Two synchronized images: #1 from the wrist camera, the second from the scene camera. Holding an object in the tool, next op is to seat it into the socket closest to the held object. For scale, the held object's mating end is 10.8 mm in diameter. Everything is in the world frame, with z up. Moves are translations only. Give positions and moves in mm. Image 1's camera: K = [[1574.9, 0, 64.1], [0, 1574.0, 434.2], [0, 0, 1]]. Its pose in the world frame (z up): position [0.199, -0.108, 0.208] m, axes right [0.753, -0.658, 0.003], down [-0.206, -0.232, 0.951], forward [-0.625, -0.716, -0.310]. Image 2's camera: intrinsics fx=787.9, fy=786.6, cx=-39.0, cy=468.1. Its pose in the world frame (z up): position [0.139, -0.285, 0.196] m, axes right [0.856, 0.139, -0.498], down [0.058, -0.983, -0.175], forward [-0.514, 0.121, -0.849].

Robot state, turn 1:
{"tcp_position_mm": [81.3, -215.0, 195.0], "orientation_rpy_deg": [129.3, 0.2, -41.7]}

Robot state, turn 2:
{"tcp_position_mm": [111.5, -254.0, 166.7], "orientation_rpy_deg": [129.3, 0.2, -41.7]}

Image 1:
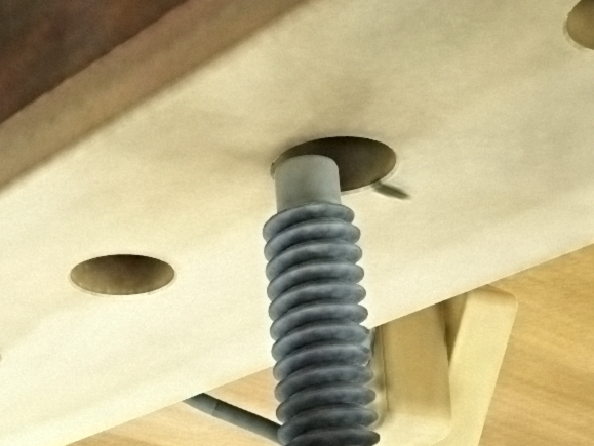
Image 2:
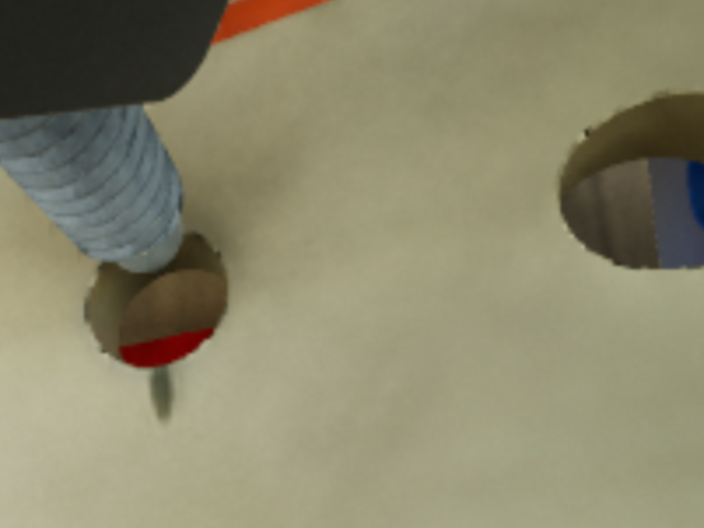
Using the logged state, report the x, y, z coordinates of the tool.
[111.5, -254.0, 166.7]
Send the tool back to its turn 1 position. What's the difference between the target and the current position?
[-30.2, 39.0, 28.3]
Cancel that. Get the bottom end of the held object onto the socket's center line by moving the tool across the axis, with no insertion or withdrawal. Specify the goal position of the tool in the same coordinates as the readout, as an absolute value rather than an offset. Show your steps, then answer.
Now at [111.5, -254.0, 166.7]
Move by [0.6, -5.4, 0.0]
x: 111.5 + 0.6 = 112.1
y: -254.0 - 5.4 = -259.4
z: 166.7 + 0.0 = 166.7
Answer: [112.1, -259.4, 166.7]
